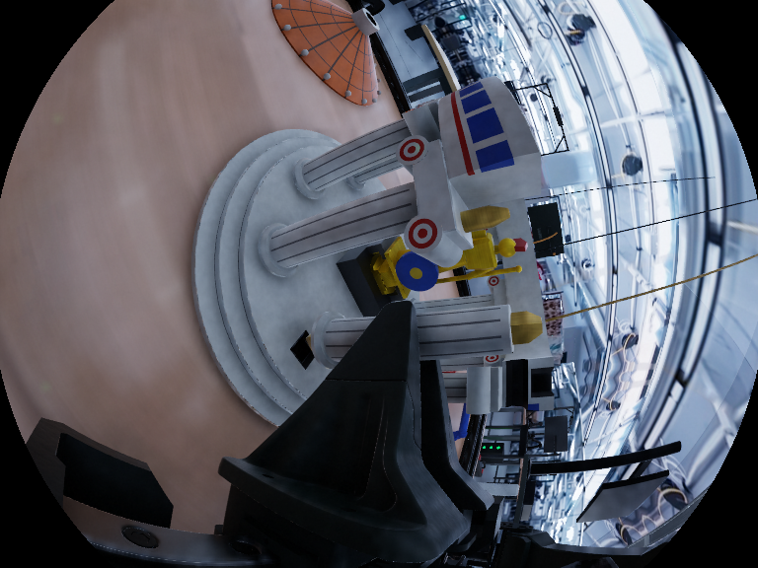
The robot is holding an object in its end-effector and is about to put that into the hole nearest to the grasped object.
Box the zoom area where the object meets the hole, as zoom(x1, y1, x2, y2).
zoom(270, 270, 380, 380)
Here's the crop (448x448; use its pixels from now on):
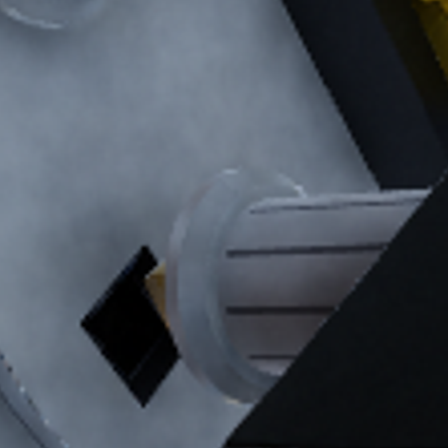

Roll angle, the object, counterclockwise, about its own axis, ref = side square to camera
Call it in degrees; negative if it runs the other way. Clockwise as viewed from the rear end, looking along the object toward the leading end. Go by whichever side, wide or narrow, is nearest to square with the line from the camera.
34

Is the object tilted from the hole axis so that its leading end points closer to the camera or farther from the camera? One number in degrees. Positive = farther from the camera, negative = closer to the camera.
0

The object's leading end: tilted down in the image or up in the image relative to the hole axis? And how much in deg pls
0°

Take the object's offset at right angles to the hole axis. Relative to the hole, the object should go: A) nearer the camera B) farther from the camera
B

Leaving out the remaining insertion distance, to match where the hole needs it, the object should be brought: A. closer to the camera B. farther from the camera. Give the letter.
B

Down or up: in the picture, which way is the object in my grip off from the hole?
up

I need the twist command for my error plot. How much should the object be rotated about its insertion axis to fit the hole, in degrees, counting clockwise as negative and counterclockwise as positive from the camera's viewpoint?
9°

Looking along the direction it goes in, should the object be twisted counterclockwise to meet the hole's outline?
Yes.

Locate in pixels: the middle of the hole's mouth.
(144, 325)

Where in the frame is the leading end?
(171, 288)

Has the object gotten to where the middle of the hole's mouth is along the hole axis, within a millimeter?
No

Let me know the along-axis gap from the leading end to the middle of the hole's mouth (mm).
9.8

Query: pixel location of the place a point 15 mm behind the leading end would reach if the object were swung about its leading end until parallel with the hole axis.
(264, 287)

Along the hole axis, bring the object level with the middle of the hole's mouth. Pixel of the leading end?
(118, 287)
